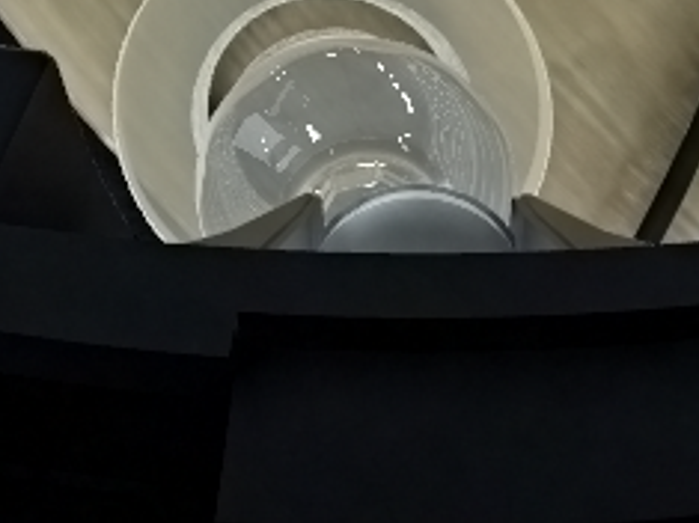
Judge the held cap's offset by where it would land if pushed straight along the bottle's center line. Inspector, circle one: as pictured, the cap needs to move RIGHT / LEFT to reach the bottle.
Left
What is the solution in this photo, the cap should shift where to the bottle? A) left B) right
A
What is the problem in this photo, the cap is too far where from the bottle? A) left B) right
B
